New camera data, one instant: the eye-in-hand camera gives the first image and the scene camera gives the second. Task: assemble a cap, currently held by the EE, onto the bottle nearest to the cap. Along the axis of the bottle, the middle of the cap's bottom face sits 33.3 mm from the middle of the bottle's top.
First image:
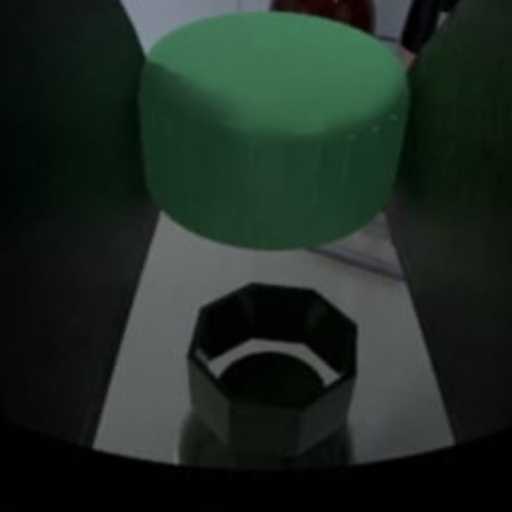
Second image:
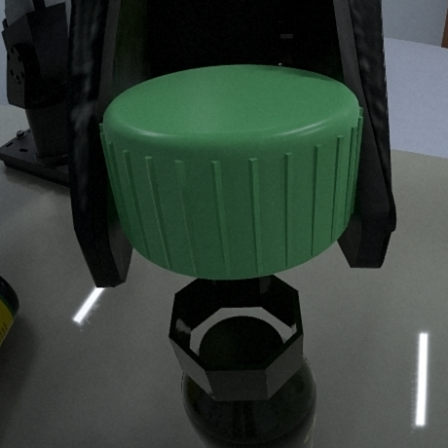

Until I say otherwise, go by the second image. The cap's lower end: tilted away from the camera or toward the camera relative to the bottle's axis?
Toward

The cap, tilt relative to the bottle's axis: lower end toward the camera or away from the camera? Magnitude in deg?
Toward, 4.2°

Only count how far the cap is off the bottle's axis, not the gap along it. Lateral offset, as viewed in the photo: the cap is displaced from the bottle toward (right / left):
Right

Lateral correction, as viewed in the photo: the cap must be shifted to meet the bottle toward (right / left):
Left

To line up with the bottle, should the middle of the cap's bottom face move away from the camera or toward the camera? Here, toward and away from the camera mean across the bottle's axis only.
Away

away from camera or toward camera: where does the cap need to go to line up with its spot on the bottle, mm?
away from camera, 3.6 mm
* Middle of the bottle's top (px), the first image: [275, 340]
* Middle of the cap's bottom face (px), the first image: [268, 167]
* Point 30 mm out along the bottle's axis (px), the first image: [285, 200]
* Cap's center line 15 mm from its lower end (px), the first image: [273, 76]
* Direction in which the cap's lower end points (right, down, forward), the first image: [-0.06, 0.79, 0.61]
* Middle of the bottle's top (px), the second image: [235, 313]
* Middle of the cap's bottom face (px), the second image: [236, 201]
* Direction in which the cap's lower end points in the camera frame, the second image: [-0.05, 0.85, 0.53]
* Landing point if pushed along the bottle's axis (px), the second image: [248, 325]
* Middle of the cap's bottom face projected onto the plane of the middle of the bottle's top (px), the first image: [260, 325]

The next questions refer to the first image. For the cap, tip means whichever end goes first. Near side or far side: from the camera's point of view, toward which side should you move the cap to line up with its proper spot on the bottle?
Near side

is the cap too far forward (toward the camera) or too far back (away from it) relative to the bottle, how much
too far back, 3.5 mm
